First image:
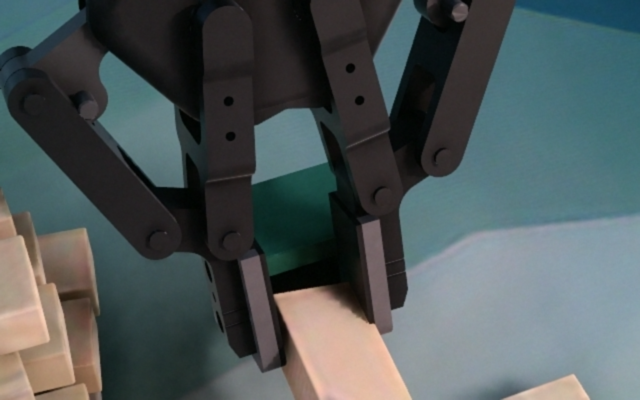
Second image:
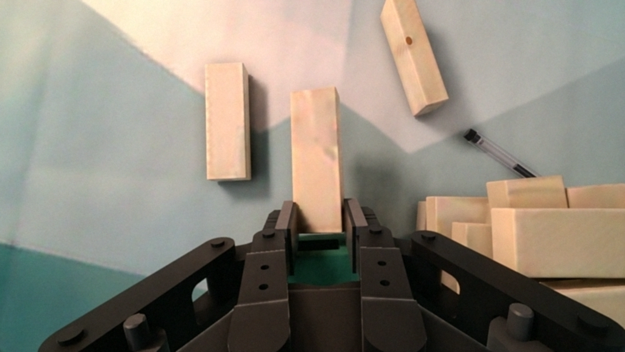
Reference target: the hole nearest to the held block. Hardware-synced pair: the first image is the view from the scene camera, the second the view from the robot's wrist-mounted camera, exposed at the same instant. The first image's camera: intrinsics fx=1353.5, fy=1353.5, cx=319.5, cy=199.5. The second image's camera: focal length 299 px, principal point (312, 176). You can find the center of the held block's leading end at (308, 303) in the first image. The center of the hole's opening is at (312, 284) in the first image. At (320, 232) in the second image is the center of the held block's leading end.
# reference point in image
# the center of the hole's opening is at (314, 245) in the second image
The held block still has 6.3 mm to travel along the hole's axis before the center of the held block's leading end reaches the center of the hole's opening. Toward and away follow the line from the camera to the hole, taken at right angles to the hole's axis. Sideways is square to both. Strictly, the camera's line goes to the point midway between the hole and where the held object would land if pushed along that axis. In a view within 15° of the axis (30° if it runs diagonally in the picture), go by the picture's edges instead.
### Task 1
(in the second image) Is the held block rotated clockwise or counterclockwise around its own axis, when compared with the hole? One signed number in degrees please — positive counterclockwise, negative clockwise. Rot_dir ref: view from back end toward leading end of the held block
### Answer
-13
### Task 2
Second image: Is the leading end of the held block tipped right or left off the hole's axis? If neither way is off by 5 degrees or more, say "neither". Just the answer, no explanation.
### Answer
neither
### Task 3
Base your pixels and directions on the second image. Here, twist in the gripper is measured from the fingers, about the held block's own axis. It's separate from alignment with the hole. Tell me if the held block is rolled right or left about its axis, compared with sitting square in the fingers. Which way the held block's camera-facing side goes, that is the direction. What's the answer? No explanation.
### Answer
left
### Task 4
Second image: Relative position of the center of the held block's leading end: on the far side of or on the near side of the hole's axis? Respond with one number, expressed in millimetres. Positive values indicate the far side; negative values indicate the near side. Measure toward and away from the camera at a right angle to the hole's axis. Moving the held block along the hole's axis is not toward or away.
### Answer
0
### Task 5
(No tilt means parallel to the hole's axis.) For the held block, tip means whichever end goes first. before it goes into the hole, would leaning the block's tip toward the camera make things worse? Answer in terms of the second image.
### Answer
yes
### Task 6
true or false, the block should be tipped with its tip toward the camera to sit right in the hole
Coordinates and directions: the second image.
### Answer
false
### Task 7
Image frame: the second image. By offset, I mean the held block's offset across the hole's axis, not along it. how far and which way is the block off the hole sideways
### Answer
4 mm right
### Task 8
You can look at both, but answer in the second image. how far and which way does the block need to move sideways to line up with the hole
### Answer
4 mm left
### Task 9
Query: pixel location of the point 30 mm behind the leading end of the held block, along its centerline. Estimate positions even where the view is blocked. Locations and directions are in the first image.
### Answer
(347, 388)
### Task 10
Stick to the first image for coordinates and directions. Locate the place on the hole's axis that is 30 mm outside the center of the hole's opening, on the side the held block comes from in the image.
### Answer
(350, 349)
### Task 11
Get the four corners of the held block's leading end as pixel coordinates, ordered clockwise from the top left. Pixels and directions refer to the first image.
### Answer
(271, 293), (353, 279), (343, 312), (262, 326)
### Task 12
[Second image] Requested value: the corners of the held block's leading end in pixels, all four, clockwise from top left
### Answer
(293, 234), (301, 232), (346, 231), (342, 233)
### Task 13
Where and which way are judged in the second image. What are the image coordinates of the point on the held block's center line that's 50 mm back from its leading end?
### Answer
(317, 138)
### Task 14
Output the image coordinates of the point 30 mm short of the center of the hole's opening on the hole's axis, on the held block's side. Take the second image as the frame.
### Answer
(311, 187)
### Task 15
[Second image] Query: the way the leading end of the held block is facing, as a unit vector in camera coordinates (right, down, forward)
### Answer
[0.04, 0.99, -0.13]
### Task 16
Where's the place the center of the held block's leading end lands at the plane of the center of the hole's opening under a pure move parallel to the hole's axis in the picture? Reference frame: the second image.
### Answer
(321, 244)
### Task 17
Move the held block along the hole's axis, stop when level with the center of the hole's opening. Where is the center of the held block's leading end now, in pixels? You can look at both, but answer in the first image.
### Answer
(300, 290)
